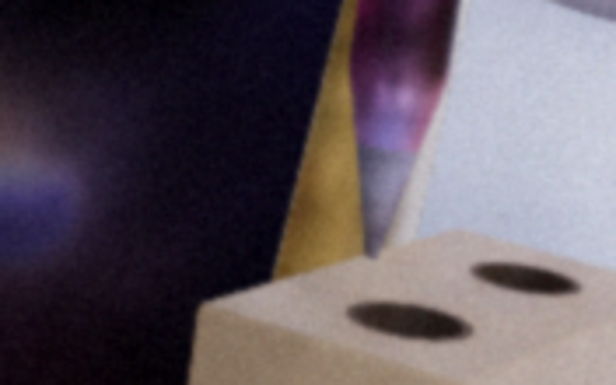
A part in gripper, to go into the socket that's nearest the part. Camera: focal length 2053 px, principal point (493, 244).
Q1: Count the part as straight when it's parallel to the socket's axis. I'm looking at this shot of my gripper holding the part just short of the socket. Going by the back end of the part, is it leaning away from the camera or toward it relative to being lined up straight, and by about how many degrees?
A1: Away from the camera, 6°
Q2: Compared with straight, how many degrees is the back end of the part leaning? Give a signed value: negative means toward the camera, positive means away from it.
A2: +6°
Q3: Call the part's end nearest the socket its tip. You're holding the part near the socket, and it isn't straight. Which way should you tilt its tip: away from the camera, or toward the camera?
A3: away
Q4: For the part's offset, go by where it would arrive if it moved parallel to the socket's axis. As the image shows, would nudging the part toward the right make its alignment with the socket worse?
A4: No
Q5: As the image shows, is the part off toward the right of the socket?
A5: No
